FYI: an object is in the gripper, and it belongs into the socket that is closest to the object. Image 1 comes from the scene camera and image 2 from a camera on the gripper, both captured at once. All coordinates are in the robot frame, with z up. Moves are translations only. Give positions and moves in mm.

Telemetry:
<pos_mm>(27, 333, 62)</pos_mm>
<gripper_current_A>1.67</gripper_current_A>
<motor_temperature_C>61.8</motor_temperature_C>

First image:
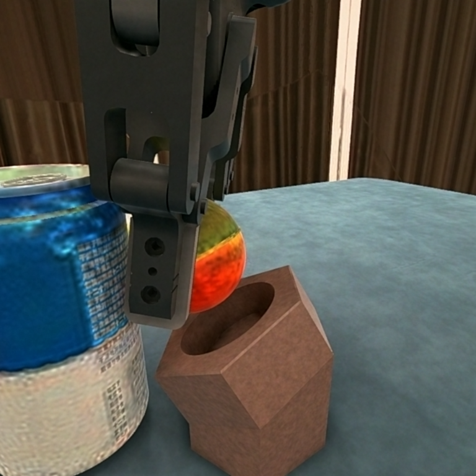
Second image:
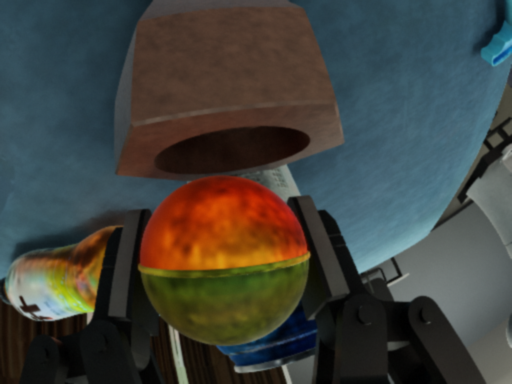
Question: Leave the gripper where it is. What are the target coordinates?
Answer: (27, 333, 62)
